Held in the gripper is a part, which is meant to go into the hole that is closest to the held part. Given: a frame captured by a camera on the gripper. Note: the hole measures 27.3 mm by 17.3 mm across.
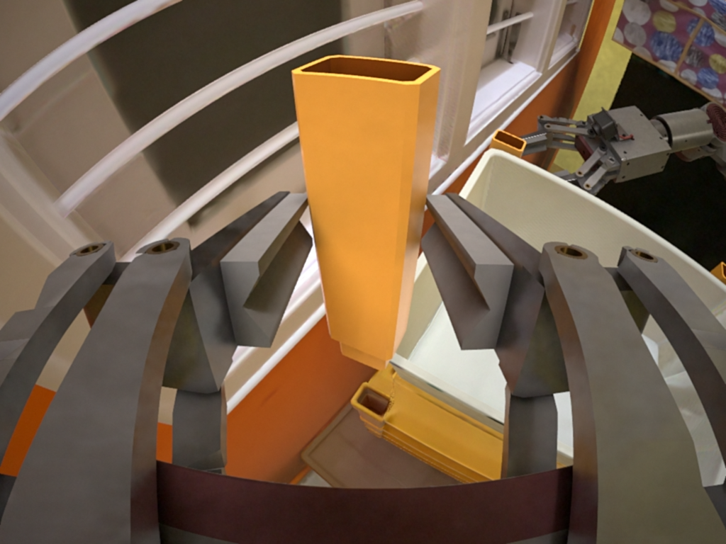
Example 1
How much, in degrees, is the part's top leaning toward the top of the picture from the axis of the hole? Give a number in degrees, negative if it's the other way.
+12

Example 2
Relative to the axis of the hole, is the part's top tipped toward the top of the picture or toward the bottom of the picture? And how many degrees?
Up, 12 deg

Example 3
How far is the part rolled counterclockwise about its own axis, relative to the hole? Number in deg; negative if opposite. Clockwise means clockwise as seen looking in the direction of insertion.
+7

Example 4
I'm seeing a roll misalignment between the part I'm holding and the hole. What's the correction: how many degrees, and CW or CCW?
7° CW

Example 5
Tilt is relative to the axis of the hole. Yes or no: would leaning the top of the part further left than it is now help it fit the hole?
yes

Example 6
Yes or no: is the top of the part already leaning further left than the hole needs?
no

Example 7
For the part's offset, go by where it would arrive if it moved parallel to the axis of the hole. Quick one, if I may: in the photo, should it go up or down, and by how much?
Down, 7.4 mm

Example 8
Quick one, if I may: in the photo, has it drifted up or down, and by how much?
Up, 7.4 mm

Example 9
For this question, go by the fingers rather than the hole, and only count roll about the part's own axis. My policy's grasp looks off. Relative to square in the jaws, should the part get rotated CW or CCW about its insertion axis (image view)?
CCW

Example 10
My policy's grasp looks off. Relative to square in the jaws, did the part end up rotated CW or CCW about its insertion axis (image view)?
CW

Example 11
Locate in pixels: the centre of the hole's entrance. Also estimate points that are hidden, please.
(372, 401)

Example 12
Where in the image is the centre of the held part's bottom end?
(367, 350)

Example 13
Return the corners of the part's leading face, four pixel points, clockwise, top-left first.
(353, 330), (395, 347), (383, 372), (339, 353)

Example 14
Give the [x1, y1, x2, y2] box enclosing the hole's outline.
[355, 386, 389, 416]

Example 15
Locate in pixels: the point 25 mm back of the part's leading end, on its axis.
(367, 326)

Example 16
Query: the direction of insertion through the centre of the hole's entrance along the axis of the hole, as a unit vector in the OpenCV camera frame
[0.04, 0.50, 0.87]

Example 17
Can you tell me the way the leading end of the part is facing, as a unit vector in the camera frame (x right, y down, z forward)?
[0.01, 0.67, 0.75]

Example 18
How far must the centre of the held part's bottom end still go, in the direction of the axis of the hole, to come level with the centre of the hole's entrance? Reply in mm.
Hard to tell from nearly end-on: probably 125 to 159 mm. A look from the side would help.

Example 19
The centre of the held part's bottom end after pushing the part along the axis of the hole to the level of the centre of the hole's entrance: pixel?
(372, 394)
